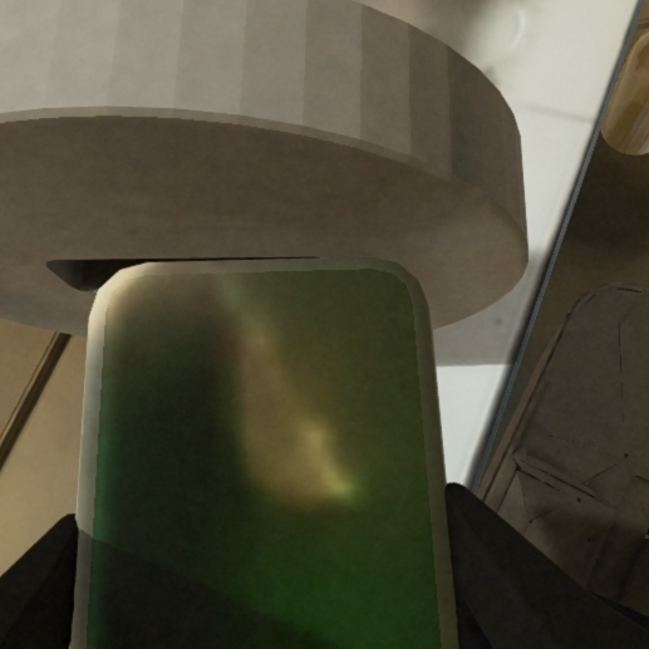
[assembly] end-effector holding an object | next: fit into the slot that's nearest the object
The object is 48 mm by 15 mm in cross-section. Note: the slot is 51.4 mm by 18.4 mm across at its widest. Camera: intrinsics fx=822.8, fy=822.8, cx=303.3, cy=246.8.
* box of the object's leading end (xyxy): [114, 249, 403, 288]
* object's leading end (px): [261, 270]
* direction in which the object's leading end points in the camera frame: [-0.03, -0.93, 0.37]
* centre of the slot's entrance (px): [195, 275]

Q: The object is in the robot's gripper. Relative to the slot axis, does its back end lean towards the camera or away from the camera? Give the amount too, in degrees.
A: towards, 1.0°
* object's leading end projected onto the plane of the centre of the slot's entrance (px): [263, 226]

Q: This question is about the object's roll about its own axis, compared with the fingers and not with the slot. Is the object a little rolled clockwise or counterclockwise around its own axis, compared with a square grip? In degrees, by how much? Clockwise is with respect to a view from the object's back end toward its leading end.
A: counterclockwise, 1.4°

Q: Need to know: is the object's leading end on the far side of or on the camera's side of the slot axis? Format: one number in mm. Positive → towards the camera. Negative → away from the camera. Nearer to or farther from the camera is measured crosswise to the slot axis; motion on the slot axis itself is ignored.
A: 25.6
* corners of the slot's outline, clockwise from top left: [37, 259], [333, 256], [341, 290], [77, 292]

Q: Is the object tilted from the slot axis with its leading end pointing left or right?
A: left

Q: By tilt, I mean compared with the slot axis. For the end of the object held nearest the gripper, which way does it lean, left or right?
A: right

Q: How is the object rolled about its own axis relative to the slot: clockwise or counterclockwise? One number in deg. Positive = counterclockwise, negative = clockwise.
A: -7.4
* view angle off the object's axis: 70.1°
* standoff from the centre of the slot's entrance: 7.0 mm
